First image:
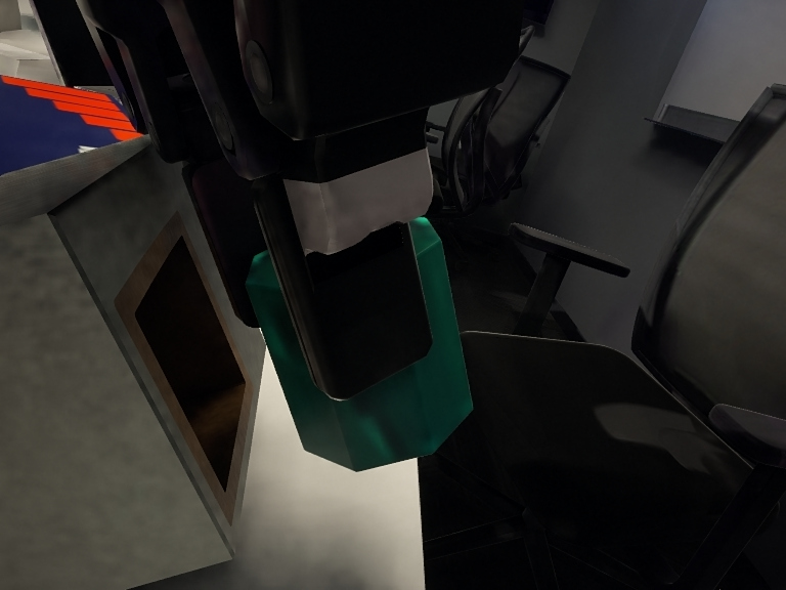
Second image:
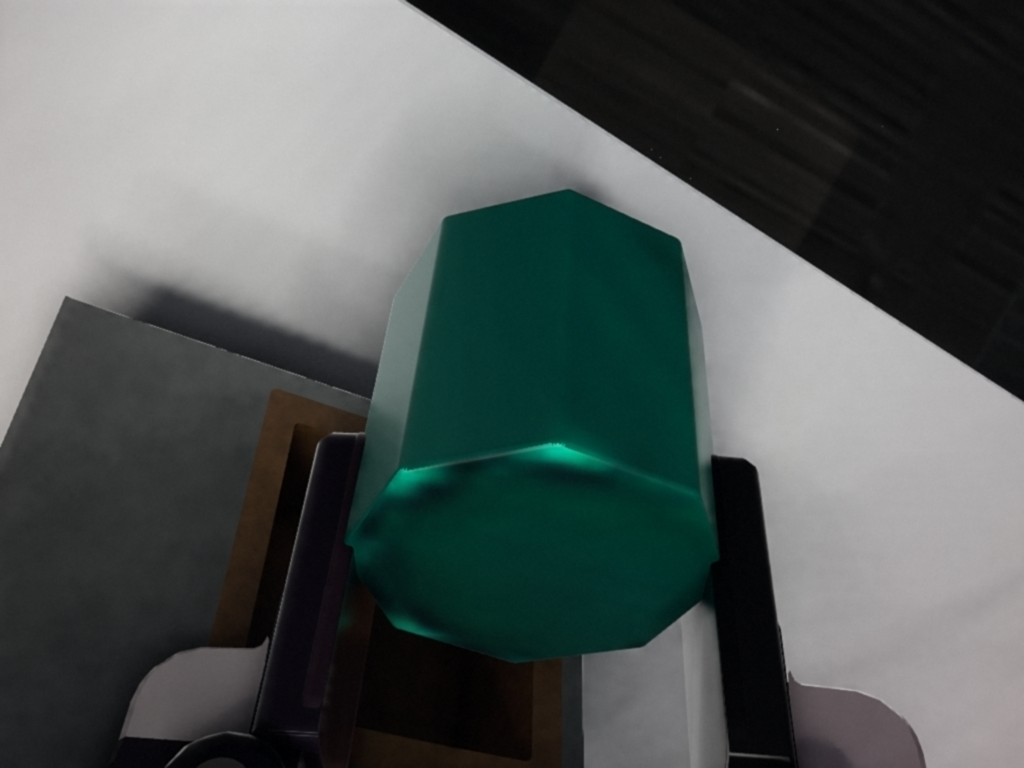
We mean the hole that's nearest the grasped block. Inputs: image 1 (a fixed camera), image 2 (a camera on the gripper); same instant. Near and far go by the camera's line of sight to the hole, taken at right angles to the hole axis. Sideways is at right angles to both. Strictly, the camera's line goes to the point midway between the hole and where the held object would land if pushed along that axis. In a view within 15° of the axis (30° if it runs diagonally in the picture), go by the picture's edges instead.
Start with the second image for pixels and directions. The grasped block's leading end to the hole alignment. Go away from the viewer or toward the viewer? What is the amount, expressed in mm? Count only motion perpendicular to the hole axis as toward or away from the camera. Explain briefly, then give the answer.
The second image: leading end at (470, 509), hole at (406, 585)
The first image: leading end at (278, 354), hole at (202, 354)
Let g be the gap along the axis, d the offset away from the second image's camera, and s the offset to the right in the second image
s ≈ -0.3 mm
In the second image it looks 12.5 mm out along the axis: 0.58 g + 0.82 d = 12.5
In the first image it looks 14.8 mm out along the axis: 0.95 g - 0.02 d - 0.32 s = 14.8
Solving: g = 15.6 mm, d = 4.2 mm
So: toward, 4.2 mm
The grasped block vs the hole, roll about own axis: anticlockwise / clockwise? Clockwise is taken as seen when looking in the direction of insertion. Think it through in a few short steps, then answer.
Across its leading end, its midline runs from (404, 485) to (533, 532)
Matched to the hole, that would run from (403, 488) to (533, 529)
So it's rolled about 3° clockwise
So: clockwise
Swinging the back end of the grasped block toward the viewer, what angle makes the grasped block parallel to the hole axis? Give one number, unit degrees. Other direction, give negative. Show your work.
If it were straight, the grasped block would be seen about 40° from end-on
It's seen about 42° from end-on
Its back end leans 42 - 40 = 2° away from the viewer, so its leading end points toward the viewer
So: 2
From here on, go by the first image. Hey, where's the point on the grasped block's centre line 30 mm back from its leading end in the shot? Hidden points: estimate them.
(415, 319)
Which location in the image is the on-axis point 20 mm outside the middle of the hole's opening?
(293, 329)
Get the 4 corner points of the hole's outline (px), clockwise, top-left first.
(181, 234), (246, 383), (225, 494), (131, 310)
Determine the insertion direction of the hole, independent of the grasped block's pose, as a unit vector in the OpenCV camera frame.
[-0.96, 0.27, -0.01]
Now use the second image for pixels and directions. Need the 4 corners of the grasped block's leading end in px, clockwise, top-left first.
(423, 371), (541, 417), (524, 670), (380, 624)
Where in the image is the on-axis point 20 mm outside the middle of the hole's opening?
(469, 513)
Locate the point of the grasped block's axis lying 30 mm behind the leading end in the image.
(588, 371)
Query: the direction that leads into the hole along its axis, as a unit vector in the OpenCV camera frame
[-0.46, 0.57, 0.69]
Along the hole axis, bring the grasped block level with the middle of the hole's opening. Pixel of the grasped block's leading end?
(421, 564)
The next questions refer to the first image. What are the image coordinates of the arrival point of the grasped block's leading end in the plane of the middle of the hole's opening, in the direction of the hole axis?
(207, 374)
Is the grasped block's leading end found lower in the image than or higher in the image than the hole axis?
lower
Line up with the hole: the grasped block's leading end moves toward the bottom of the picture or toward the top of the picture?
up
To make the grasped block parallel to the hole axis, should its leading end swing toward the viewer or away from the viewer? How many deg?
0°
